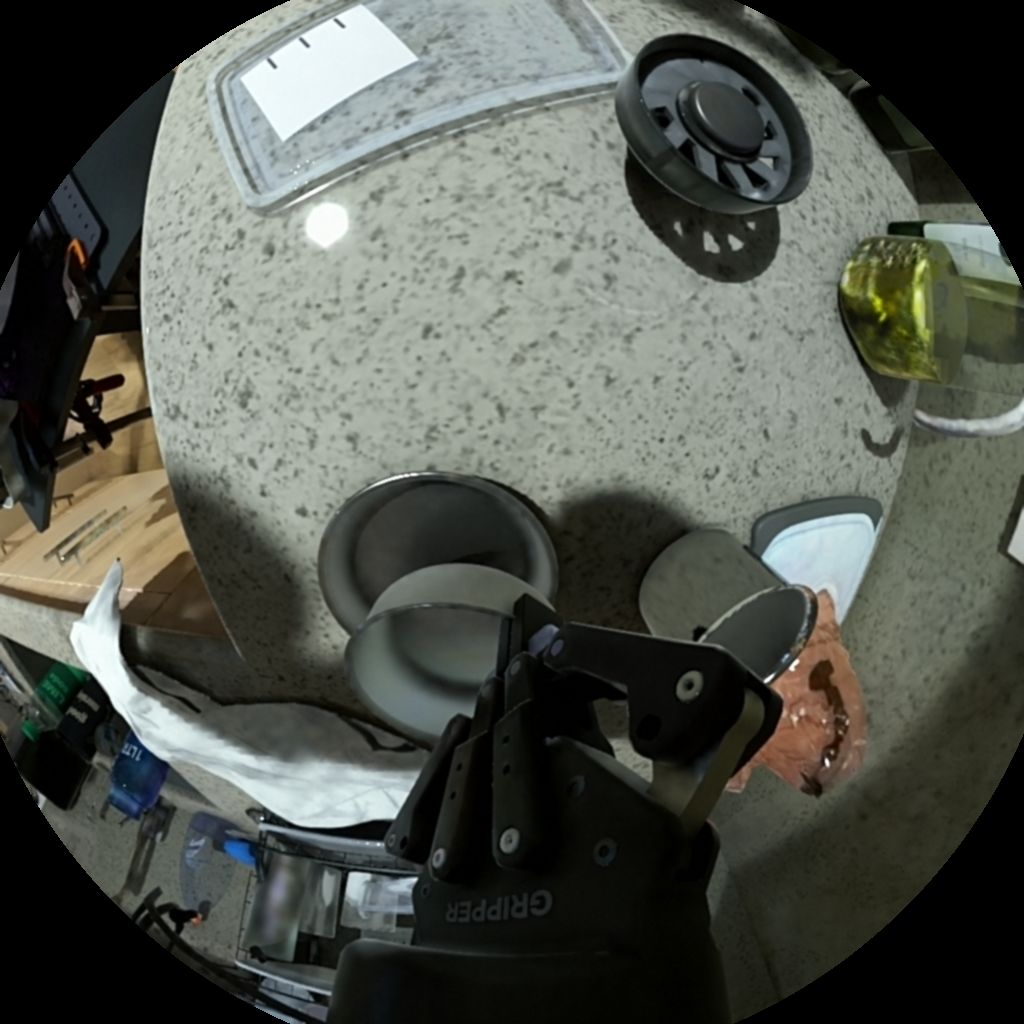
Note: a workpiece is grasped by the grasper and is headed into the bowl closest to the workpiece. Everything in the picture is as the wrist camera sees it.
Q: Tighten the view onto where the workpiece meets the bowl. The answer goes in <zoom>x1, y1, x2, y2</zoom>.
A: <zoom>260, 390, 740, 870</zoom>
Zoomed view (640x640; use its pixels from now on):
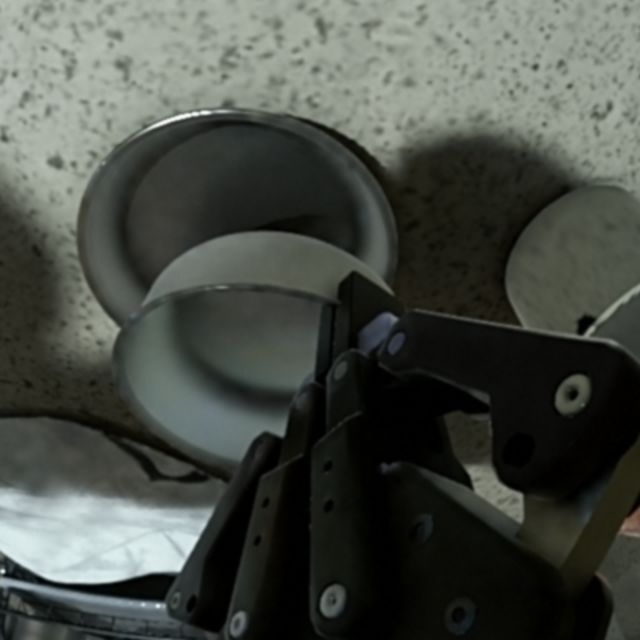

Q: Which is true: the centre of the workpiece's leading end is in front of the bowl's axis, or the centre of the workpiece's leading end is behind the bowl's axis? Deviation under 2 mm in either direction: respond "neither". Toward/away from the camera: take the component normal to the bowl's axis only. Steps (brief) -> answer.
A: Leading end at [277, 322], bowl at [233, 267]
Gap along the axis ≈ 12.1 mm
Pushed straight in, it lands at [277, 303]
Its miss has a component of 33.8 px away from the viewer
Scale that way ≈ 1.86 px/mm
Offset = 33.8 / 1.86 = 18.2 mm
Final answer: behind

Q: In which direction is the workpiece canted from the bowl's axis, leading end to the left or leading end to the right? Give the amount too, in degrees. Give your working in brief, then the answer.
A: Leading end at [277, 322]
30 mm back along its center line: [269, 378]
If it were straight, that would be at [279, 377]
The difference has a component of 9.7 px to the left
At about 2.76 px/mm, that's 9.7 / 2.76 = 3.5 mm
Its back end leans asin(3.5 / 30) = 7° that way, so its leading end points to the right
Final answer: 7° right

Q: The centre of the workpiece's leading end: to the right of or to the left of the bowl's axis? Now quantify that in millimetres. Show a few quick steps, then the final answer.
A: Leading end at [277, 322], bowl at [233, 267]
Gap along the axis ≈ 12.1 mm
Pushed straight in, it lands at [277, 303]
Its miss has a component of 44.9 px to the right
Scale that way ≈ 2.41 px/mm
Offset = 44.9 / 2.41 = 18.6 mm
Final answer: 18.6 mm right

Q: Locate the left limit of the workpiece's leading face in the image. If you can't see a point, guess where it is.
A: [169, 306]

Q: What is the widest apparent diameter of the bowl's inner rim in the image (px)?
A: 307

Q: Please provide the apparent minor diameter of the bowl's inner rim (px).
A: 250

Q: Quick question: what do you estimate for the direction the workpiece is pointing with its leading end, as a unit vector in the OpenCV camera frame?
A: [0.02, -0.45, 0.89]

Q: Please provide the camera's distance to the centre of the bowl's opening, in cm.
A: 20.9 cm

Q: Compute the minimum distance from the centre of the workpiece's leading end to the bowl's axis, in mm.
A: 26.0

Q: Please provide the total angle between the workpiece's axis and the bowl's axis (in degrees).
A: 7
